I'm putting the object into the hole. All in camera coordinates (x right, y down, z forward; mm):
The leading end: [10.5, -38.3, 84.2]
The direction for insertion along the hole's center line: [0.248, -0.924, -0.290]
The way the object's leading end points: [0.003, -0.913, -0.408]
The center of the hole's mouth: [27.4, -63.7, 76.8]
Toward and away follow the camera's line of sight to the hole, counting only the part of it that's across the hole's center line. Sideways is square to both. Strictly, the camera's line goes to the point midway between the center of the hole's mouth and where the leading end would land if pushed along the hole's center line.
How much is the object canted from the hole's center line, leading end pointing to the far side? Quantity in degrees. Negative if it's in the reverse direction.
-9
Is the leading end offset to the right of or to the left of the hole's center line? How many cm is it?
1.0 cm left
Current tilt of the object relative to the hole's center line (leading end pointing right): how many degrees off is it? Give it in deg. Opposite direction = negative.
-13
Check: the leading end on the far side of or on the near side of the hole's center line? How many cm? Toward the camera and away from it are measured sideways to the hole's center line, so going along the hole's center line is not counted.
0.2 cm to the near side
